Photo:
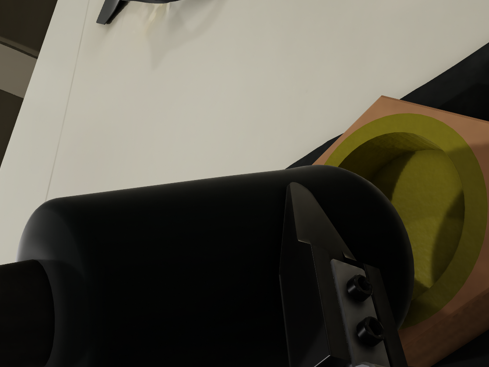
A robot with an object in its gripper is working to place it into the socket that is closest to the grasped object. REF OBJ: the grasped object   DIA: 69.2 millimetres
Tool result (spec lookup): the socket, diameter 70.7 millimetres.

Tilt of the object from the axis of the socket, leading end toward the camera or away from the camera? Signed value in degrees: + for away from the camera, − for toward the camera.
6
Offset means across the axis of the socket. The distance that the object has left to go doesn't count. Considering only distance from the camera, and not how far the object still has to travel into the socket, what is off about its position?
It is too close to the camera
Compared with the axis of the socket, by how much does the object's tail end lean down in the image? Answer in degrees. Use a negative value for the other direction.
15
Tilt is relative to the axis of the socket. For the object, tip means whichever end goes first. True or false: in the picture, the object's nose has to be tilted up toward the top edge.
False
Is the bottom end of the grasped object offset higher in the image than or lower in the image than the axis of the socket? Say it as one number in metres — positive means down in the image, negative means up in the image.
0.021
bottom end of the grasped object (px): [337, 260]
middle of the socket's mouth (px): [381, 216]
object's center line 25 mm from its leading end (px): [289, 268]
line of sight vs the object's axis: 40°
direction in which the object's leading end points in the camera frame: [0.72, 0.03, 0.70]
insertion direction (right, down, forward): [0.73, 0.30, 0.62]
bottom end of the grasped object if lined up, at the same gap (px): [347, 203]
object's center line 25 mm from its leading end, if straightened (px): [288, 247]
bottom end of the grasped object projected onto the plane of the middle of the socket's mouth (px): [372, 269]
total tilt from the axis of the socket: 16°
